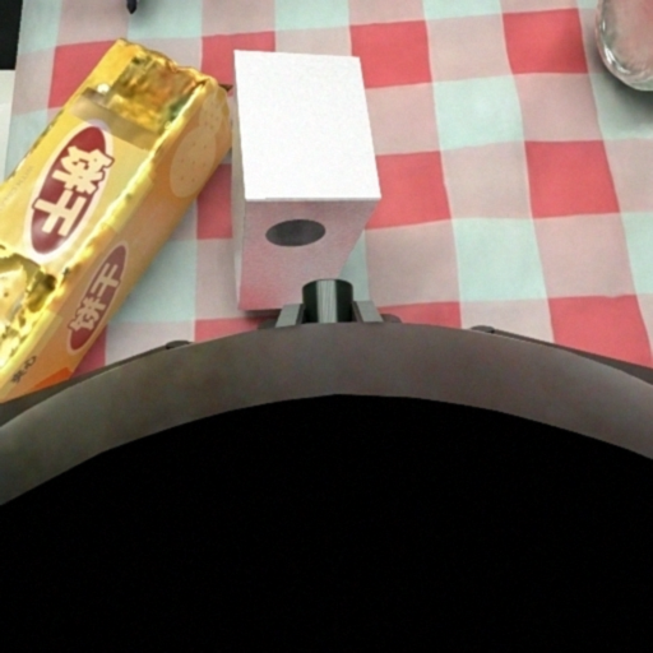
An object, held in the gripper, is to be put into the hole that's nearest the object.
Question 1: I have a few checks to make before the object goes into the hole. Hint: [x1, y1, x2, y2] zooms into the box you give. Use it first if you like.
[230, 180, 410, 360]
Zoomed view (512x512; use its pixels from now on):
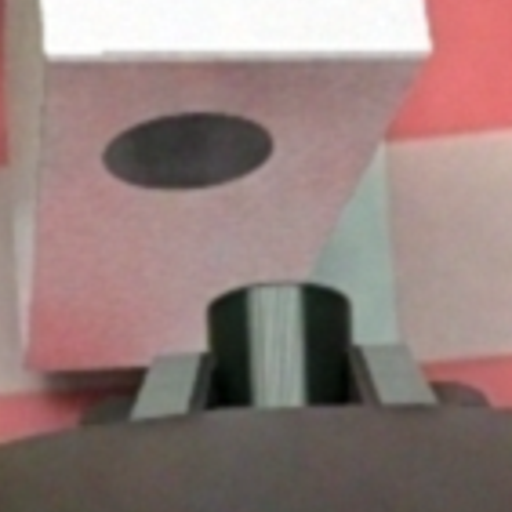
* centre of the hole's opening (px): (188, 153)
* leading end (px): (278, 306)
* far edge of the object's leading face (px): (279, 330)
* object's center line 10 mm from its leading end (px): (283, 393)
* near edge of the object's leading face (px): (277, 280)
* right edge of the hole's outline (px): (274, 144)
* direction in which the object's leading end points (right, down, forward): [-0.05, -0.96, 0.27]

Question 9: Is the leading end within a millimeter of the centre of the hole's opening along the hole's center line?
no
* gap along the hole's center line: 17.7 mm
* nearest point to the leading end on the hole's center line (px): (204, 303)
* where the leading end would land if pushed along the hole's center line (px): (261, 160)
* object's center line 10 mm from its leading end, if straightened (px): (288, 393)

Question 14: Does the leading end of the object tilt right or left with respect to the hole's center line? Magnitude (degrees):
right, 4°

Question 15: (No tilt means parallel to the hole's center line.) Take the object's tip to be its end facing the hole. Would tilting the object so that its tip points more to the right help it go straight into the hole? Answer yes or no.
no

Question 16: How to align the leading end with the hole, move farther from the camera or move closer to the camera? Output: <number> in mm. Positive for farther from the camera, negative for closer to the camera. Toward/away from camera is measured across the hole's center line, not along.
-3.6

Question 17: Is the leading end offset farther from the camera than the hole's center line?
yes

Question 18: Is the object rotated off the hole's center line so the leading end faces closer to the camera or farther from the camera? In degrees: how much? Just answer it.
0°
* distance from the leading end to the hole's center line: 8.8 mm
